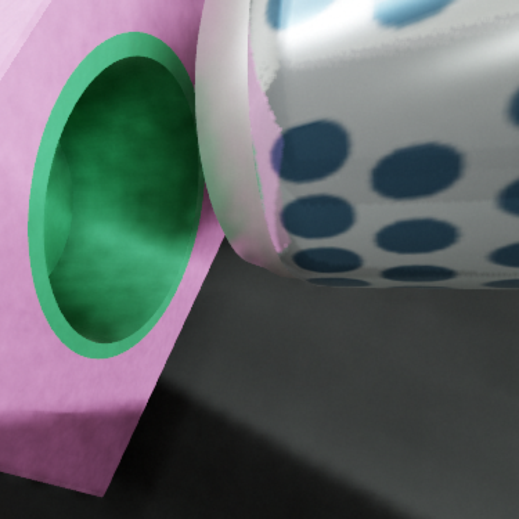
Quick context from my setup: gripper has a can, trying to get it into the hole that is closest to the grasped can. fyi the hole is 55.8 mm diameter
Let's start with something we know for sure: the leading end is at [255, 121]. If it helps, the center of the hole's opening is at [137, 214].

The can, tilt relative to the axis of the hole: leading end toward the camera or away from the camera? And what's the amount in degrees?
0°
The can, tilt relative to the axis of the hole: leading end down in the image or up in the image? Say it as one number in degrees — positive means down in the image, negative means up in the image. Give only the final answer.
10
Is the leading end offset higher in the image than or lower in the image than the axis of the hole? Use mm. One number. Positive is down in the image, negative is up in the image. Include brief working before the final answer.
Leading end at [255, 121], hole at [137, 214]
Gap along the axis ≈ 17.2 mm
Pushed straight in, it lands at [150, 136]
Its miss has a component of 77.5 px up in the image
Scale that way ≈ 5.23 px/mm
Offset = 77.5 / 5.23 = 14.8 mm
Final answer: -14.8
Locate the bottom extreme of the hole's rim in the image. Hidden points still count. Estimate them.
[127, 337]
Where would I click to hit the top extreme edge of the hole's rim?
[149, 57]
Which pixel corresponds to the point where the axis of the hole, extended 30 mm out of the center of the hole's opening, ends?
[337, 220]
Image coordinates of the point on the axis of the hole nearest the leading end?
[232, 217]
